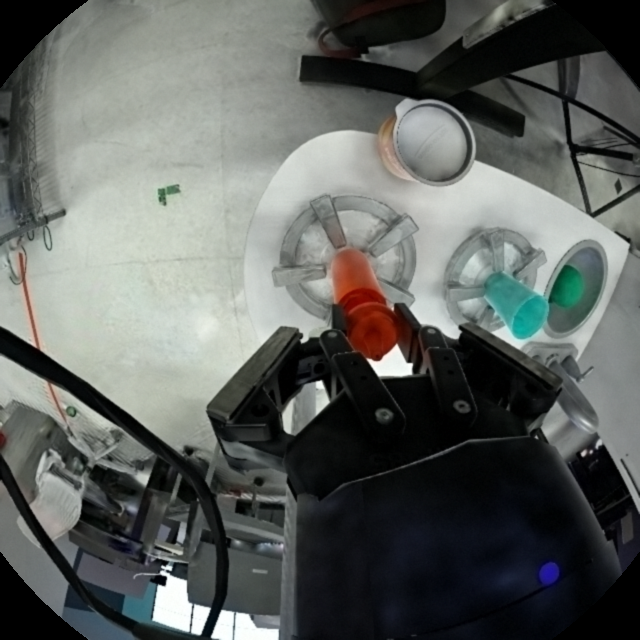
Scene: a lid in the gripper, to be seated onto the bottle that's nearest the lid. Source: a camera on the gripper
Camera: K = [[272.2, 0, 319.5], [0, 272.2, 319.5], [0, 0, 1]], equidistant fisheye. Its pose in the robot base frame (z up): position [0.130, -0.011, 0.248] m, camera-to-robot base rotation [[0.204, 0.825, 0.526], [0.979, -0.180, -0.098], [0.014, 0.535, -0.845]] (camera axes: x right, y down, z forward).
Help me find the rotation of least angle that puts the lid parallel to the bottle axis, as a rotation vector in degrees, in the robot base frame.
[0, 9, 0]
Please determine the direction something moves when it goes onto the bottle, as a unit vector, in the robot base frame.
[0.00, 0.00, -1.00]
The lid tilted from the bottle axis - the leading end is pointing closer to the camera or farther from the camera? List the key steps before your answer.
Leading end at (370, 329)
30 mm back along its center line: (379, 354)
If it were straight, that would be at (379, 362)
The difference has a component of 7.0 px closer to the camera
At about 1.44 px/mm, that's 7.0 / 1.44 = 4.9 mm
Its back end leans asin(4.9 / 30) = 9° that way, so its leading end points farther from the camera
So: farther
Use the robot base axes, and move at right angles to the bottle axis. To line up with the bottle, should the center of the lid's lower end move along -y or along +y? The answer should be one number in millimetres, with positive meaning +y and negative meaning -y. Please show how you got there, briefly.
Move right ≈ -2.2 mm, along [-0.12, 0.99, 0.00]
Move farther from the camera ≈ -0.3 mm, along [0.99, 0.12, 0.00]
y: -2.2 × 0.99 + -0.3 × 0.12 = -2.2 mm
So: -2.2
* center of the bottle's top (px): (362, 314)
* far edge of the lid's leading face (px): (377, 353)
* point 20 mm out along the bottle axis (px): (367, 331)
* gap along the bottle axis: 18.1 mm
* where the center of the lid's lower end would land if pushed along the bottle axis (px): (365, 313)
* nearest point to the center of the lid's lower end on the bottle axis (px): (366, 329)
